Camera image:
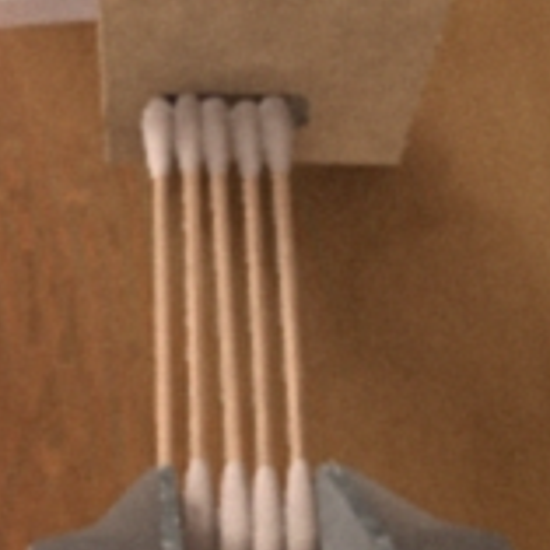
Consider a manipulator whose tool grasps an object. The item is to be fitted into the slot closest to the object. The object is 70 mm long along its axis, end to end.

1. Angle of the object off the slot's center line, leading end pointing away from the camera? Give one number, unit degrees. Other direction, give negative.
-1

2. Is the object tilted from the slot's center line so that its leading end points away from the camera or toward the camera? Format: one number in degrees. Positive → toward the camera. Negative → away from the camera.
1

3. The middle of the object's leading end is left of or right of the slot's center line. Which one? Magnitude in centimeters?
0.19 cm left

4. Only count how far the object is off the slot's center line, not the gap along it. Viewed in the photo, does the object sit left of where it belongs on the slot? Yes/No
Yes

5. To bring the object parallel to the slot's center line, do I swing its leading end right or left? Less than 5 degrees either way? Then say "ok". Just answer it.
ok

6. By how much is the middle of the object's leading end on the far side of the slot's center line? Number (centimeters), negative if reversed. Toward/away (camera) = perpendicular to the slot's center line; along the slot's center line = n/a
-0.50

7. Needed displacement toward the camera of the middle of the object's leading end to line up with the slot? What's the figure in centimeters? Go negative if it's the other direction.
-0.50

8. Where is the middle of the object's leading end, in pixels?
[217, 98]

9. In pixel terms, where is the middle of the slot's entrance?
[232, 113]

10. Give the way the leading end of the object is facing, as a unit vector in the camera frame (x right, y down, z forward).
[-0.01, -0.96, 0.30]

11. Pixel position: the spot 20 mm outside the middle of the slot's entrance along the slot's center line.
[240, 225]

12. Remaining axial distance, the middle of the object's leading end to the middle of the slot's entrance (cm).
0.10 cm

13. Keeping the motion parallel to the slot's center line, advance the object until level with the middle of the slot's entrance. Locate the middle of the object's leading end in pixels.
[217, 93]
